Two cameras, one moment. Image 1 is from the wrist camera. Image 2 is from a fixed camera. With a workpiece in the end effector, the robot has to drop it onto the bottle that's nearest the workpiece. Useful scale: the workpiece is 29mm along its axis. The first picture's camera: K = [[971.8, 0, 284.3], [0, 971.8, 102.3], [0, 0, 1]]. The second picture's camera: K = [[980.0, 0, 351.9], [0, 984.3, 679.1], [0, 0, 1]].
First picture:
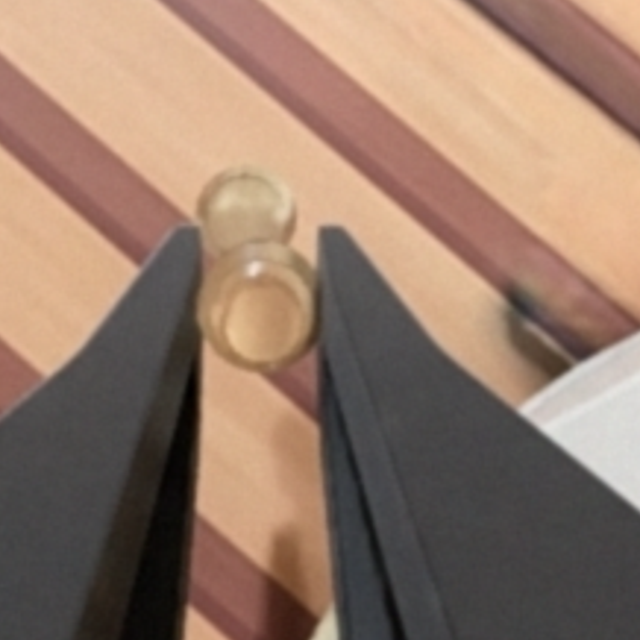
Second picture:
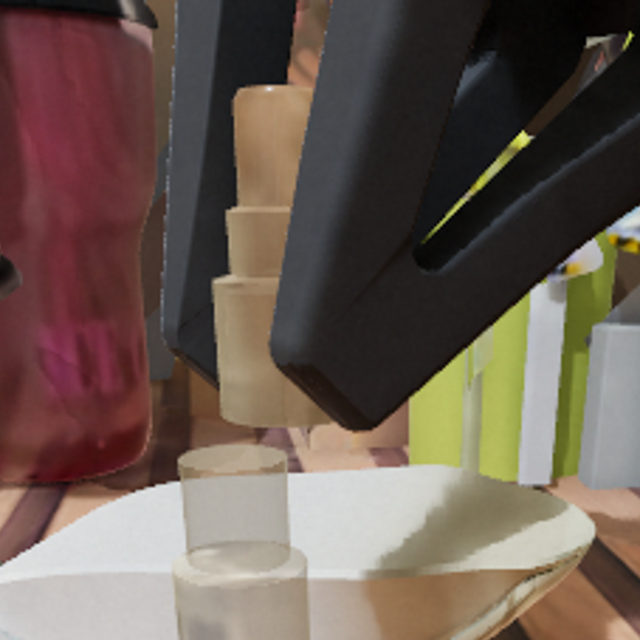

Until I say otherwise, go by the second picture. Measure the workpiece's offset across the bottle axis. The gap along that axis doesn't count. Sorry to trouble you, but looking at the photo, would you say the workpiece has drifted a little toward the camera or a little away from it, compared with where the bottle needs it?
away

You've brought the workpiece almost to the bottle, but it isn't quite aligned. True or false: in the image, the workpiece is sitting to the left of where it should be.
False
